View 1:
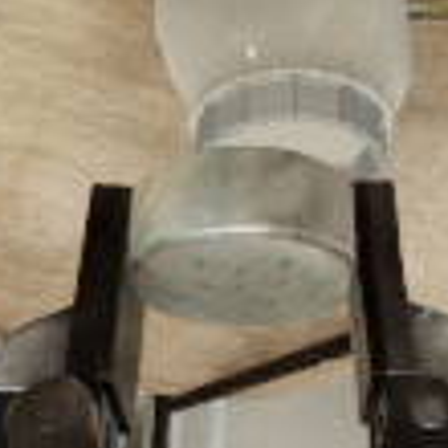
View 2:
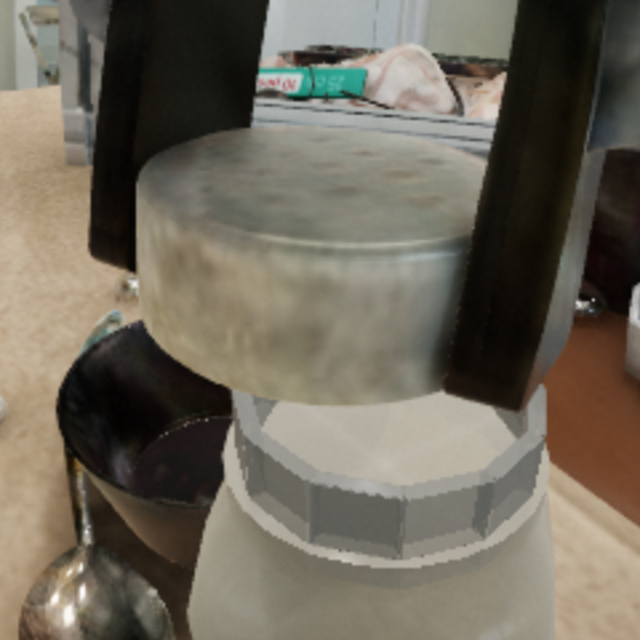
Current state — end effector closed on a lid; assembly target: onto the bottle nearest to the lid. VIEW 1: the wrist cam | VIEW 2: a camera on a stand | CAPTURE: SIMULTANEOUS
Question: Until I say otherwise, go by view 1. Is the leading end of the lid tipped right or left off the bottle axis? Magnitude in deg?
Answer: 1° left
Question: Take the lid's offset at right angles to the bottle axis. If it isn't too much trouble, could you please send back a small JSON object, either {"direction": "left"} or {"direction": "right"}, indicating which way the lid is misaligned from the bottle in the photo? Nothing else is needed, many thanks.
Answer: {"direction": "left"}
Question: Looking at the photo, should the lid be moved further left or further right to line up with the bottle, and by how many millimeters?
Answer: Further right, 8.6 mm
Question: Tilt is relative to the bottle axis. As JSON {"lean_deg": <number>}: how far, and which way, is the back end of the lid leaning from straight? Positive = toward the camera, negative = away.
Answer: {"lean_deg": 2}
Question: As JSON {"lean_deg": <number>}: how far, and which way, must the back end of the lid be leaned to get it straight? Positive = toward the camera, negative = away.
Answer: {"lean_deg": -2}
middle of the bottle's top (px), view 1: [291, 170]
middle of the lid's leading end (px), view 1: [244, 207]
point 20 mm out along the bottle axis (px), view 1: [292, 269]
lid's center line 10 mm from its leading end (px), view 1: [244, 256]
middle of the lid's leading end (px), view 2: [326, 306]
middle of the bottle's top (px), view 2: [391, 388]
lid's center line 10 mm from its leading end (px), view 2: [331, 222]
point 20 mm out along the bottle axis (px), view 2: [402, 222]
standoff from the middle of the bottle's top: 7.9 mm
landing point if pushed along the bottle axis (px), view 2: [325, 365]
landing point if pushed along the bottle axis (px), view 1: [244, 169]
